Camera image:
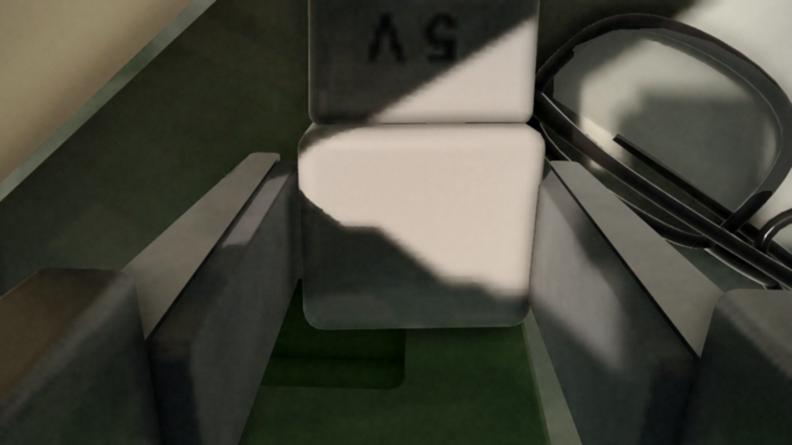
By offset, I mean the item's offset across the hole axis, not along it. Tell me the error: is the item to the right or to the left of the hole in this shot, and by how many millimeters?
To the right, 19.5 millimeters

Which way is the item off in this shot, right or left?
It's off to the right.

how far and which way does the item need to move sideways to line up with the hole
19.5 mm left

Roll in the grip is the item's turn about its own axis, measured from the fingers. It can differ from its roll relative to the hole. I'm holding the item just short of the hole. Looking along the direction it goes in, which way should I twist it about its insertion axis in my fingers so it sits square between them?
Clockwise

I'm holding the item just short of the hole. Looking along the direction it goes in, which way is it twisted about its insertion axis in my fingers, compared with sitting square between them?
Counterclockwise

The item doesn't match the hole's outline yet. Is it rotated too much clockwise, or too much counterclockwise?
It's rotated too much counterclockwise.

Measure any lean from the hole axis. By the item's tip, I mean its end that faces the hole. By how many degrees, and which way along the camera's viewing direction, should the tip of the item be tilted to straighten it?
14° away from the camera
